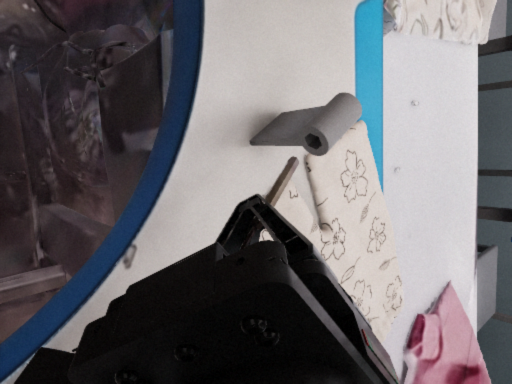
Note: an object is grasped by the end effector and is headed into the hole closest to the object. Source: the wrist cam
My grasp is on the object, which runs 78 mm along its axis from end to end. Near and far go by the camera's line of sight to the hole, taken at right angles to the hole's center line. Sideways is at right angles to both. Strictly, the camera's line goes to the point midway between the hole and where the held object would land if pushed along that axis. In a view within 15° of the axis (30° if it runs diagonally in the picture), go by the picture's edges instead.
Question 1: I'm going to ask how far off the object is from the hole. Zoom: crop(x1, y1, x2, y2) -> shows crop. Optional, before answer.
crop(230, 90, 340, 200)
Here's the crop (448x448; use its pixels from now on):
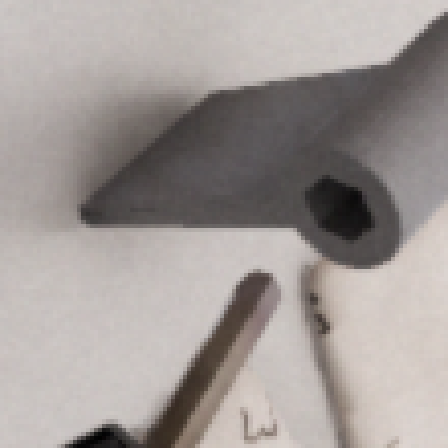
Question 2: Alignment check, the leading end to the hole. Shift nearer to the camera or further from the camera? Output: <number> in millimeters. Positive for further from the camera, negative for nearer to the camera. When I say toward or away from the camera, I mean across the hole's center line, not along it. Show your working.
Leading end at [263, 283], hole at [338, 209]
Gap along the axis ≈ 20.5 mm
Pushed straight in, it lands at [343, 203]
Its miss has a component of 7.6 px nearer to the camera
Scale that way ≈ 4.6 px/mm
Offset = 7.6 / 4.6 = 1.7 mm
So: 1.7
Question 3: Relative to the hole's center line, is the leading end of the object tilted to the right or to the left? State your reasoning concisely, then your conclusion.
Leading end at [263, 283]
20 mm back along its center line: [204, 385]
If it were straight, that would be at [178, 369]
The difference has a component of 29.9 px to the right
At about 7.53 px/mm, that's 29.9 / 7.53 = 4.0 mm
Its back end leans asin(4.0 / 20) = 12° that way, so its leading end points to the left
So: left
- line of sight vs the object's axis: 51°
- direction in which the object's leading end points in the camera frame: [0.45, -0.73, 0.52]
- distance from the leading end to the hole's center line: 1.7 mm
